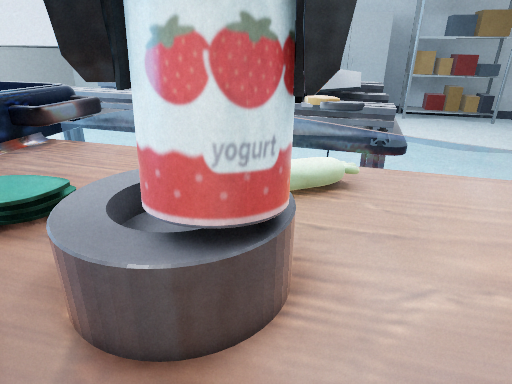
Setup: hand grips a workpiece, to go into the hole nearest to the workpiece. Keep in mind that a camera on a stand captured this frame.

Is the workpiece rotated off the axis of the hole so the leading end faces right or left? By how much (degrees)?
Left, 1°
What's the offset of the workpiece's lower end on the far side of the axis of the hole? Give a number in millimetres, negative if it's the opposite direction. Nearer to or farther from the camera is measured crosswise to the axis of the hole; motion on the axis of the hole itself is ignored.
-13.8
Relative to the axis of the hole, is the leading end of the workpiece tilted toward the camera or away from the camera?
Toward
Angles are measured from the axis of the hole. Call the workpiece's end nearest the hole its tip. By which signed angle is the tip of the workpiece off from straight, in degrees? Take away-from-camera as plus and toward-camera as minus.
-5°
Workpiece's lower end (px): (217, 200)
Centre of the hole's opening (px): (179, 198)
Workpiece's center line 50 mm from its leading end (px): (214, 24)
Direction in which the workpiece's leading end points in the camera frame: [-0.02, 0.95, 0.30]
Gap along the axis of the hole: 4.5 mm
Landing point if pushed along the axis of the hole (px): (217, 213)
